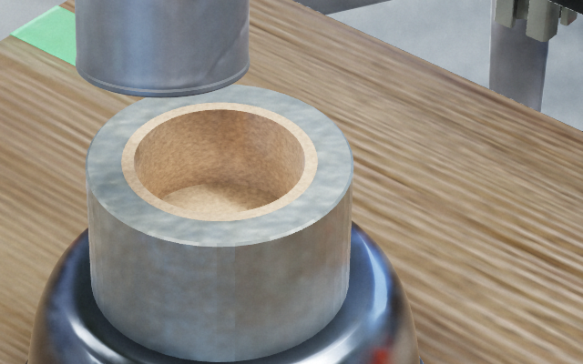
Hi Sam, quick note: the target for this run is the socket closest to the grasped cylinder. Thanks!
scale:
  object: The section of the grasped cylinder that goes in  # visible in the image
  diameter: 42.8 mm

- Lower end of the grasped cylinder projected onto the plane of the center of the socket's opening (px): [165, 179]
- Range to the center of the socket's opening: 57.3 cm
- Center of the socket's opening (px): [219, 159]
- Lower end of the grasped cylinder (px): [162, 64]
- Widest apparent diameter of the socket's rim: 172 px
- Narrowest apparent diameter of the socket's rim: 104 px
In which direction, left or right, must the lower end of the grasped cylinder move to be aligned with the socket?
Right
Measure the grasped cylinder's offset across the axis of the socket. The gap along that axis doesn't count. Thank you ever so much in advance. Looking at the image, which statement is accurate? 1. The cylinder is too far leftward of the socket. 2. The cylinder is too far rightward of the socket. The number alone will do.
1
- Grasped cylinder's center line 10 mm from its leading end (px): [162, 26]
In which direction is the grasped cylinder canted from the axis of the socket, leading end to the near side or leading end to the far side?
Near side
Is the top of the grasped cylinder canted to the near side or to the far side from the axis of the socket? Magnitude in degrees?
12 deg to the far side
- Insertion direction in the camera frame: [-0.02, 0.79, 0.61]
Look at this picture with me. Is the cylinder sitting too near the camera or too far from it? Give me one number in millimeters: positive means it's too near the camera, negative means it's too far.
+8.2 mm
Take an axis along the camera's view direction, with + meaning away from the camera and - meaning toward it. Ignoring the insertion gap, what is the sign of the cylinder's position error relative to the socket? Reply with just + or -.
-
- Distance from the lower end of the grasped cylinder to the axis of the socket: 16.2 mm
